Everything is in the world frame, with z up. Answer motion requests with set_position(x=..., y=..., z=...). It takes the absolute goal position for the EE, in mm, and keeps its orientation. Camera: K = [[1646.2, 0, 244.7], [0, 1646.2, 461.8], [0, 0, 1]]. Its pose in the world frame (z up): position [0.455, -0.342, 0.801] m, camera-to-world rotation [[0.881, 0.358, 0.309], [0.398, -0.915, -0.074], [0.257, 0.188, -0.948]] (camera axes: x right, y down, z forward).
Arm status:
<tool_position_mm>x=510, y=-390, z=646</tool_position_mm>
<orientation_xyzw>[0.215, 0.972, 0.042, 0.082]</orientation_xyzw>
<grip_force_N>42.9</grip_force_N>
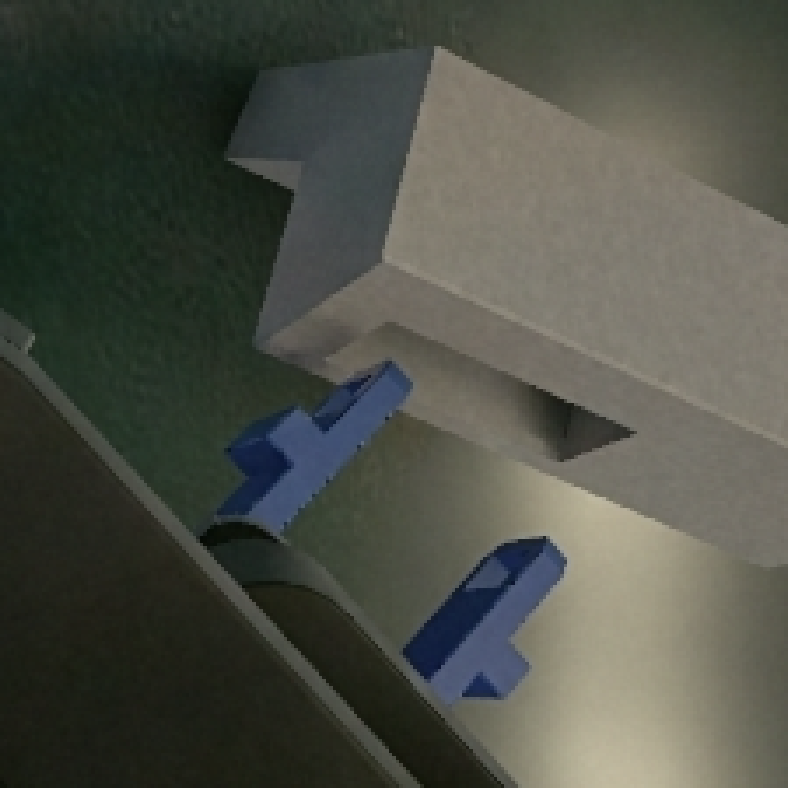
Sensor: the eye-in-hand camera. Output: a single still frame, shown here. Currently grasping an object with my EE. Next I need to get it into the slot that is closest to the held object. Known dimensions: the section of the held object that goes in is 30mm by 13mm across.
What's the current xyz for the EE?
x=510, y=-390, z=646
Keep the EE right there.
set_position(x=510, y=-390, z=646)
